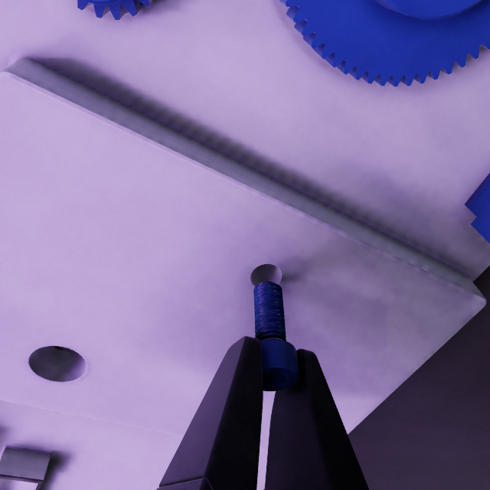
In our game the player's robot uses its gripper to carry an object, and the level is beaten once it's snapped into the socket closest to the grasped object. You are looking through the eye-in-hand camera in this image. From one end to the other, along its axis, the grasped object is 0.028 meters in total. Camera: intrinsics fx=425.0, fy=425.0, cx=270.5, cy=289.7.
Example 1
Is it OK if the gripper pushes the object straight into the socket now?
No. Swing the object's back end 5.7 degrees right and 11.3 degrees to the near side, pivoting on its leading end. Then push it straight in.
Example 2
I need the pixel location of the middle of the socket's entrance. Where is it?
(266, 277)
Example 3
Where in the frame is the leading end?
(267, 289)
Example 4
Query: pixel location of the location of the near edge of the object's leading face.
(265, 280)
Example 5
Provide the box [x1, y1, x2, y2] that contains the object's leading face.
[253, 280, 282, 298]
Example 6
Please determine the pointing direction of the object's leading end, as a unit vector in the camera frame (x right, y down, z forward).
[-0.06, -0.77, 0.63]
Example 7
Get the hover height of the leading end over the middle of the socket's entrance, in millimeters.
5.3 mm
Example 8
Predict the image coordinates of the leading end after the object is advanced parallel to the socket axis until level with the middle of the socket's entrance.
(265, 278)
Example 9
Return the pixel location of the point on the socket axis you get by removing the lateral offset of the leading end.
(268, 288)
